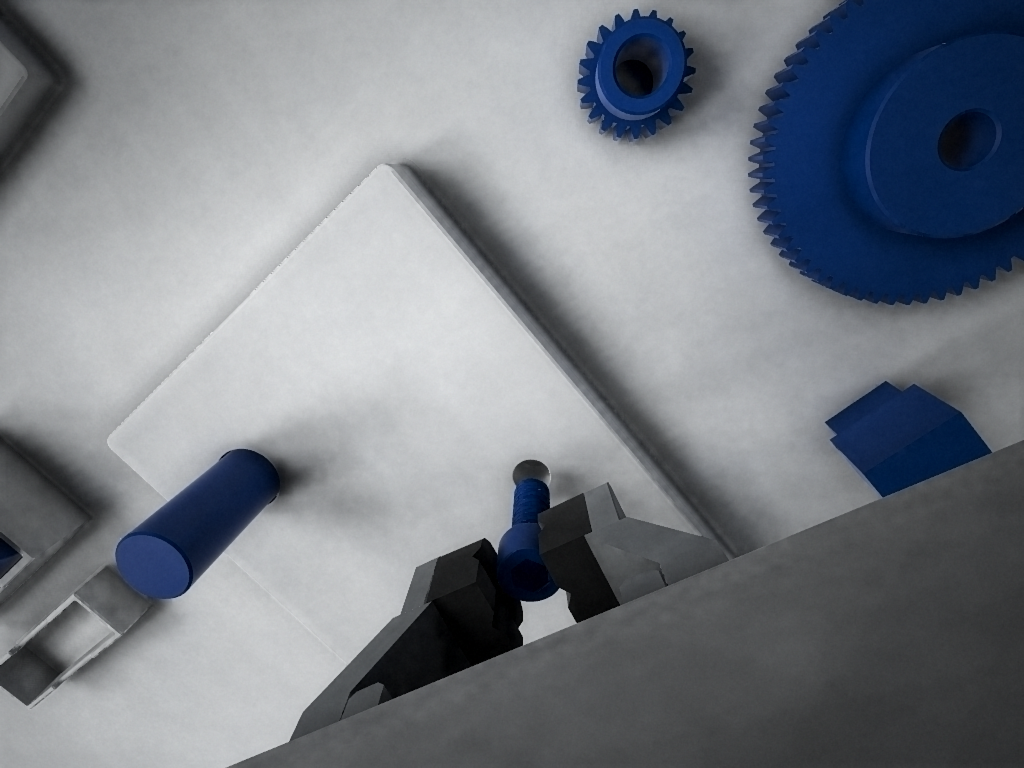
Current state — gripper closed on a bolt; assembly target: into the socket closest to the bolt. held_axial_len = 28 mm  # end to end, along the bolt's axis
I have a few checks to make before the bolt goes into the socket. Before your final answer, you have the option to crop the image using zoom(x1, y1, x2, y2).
zoom(460, 420, 620, 580)
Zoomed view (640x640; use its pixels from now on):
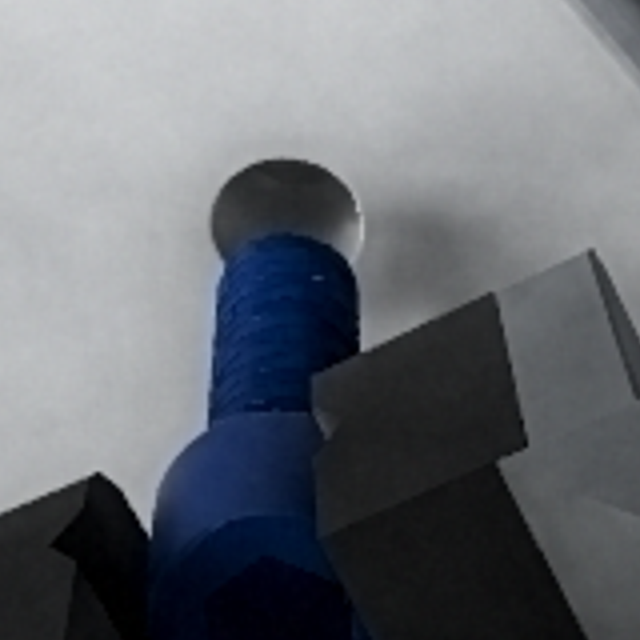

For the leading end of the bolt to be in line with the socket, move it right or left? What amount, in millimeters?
left, 1 mm

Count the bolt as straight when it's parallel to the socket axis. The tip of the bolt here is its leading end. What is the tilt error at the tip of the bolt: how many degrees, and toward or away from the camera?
2° toward the camera

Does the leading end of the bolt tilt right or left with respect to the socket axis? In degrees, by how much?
left, 3°

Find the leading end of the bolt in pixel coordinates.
(288, 288)

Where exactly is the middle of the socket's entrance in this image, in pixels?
(286, 227)

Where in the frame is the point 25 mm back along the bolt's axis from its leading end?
(280, 577)

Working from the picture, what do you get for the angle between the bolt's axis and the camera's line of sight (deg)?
33°

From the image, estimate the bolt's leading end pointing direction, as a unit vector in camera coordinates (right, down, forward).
[0.05, -0.38, 0.93]

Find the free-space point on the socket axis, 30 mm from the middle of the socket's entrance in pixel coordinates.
(245, 532)

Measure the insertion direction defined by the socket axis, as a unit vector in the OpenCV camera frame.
[0.10, -0.34, 0.94]

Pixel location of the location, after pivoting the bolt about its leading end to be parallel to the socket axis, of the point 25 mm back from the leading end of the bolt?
(254, 559)

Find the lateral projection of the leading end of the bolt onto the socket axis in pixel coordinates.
(278, 287)

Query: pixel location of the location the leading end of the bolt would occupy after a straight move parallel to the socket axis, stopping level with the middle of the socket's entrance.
(295, 228)
